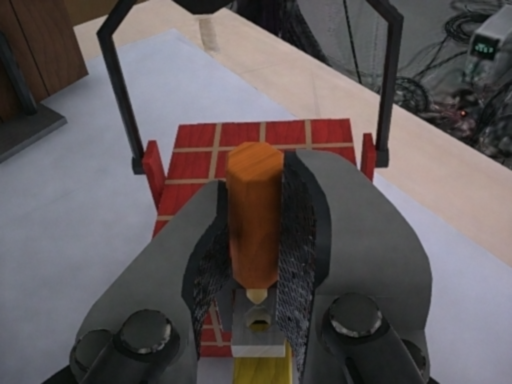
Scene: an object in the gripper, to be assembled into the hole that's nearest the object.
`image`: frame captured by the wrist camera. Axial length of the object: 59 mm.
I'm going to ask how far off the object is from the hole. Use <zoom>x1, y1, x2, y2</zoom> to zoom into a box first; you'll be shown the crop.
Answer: <zoom>170, 220, 330, 380</zoom>
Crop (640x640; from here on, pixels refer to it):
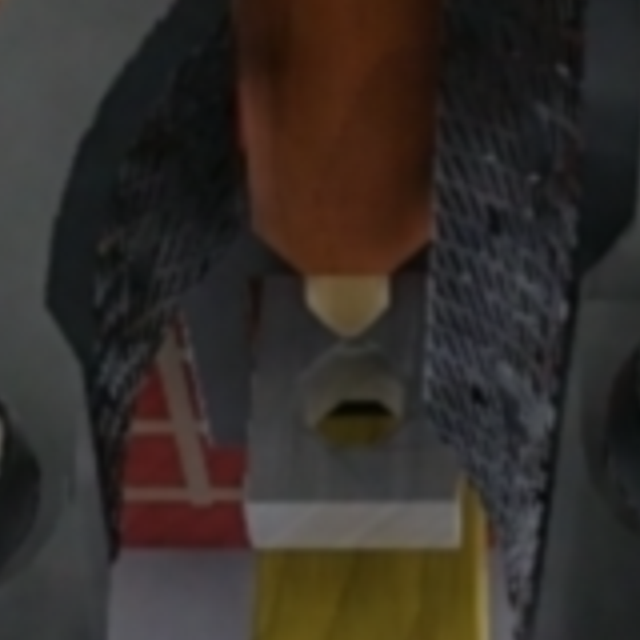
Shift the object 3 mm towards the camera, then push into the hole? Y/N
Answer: No. Swing the object's top 3° left and 3° away from the camera, pivoting on its bottom. Then make that move, and guide it straight in.
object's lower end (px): (348, 318)
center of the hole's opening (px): (354, 398)
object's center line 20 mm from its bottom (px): (346, 165)
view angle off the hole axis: 32°
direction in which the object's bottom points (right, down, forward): [0.01, 0.68, 0.73]
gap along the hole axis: 7 mm
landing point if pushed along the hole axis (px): (354, 367)
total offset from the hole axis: 3 mm
